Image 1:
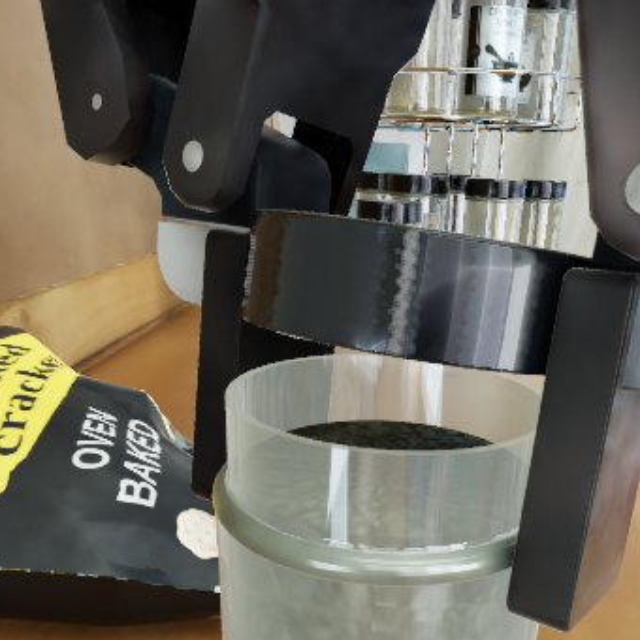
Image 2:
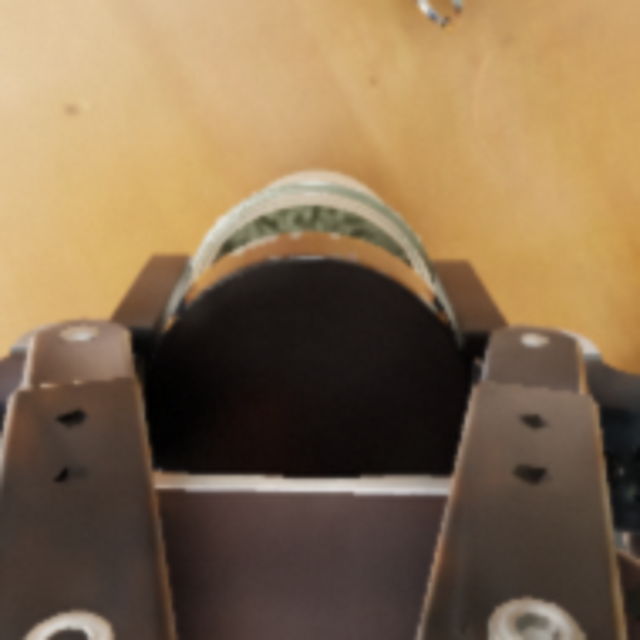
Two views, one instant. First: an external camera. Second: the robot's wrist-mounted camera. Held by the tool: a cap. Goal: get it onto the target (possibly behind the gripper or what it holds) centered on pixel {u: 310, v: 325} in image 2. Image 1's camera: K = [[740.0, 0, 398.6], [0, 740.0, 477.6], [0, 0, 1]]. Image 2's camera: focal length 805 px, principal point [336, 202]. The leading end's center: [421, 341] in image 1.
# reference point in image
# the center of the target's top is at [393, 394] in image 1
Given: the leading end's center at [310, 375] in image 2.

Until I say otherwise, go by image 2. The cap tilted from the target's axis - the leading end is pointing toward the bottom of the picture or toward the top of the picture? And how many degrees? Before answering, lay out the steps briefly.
Leading end at [310, 375]
10 mm back along its center line: [308, 407]
If it were straight, that would be at [309, 396]
The difference has a component of 11.5 px toward the bottom of the picture
At about 7.19 px/mm, that's 11.5 / 7.19 = 1.6 mm
Its tail end leans asin(1.6 / 10) = 9° that way, so its leading end points toward the top of the picture
So: up, 9°
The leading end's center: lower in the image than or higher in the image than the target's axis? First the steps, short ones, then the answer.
Leading end at [310, 375], target at [310, 325]
Gap along the axis ≈ 5.4 mm
Pushed straight on, it lands at [311, 365]
Its miss has a component of 40.2 px toward the bottom of the picture
Scale that way ≈ 6.35 px/mm
Offset = 40.2 / 6.35 = 6.3 mm
So: lower
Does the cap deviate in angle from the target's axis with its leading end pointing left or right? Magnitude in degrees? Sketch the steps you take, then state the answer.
Leading end at [310, 375]
10 mm back along its center line: [308, 407]
If it were straight, that would be at [309, 396]
The difference has a component of 0.9 px left
At about 7.33 px/mm, that's 0.9 / 7.33 = 0.1 mm
Its tail end leans asin(0.1 / 10) = 1° that way, so its leading end points right
So: right, 1°
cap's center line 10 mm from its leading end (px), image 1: [434, 260]
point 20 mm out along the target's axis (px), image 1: [402, 221]
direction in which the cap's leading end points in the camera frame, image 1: [-0.15, 0.95, 0.27]
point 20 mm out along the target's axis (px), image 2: [307, 359]
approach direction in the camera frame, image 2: [-0.02, -0.07, 1.00]
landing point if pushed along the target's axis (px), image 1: [418, 383]
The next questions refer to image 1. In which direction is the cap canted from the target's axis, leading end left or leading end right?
left
